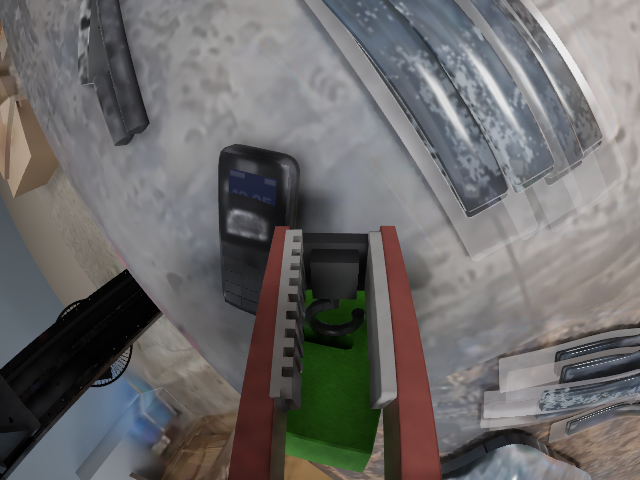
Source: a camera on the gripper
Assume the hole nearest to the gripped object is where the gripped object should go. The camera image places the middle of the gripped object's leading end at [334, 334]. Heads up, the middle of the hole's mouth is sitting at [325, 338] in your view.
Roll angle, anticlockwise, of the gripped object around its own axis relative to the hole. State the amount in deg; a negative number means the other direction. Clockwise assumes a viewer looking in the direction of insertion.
+13

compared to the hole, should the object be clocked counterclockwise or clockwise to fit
clockwise

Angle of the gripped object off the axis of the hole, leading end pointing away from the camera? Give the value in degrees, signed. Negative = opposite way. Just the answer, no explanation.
+2

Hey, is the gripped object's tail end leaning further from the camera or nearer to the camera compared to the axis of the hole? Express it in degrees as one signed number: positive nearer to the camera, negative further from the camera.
+2
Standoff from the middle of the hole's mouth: 3 mm
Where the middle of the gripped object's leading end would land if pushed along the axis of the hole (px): [334, 338]
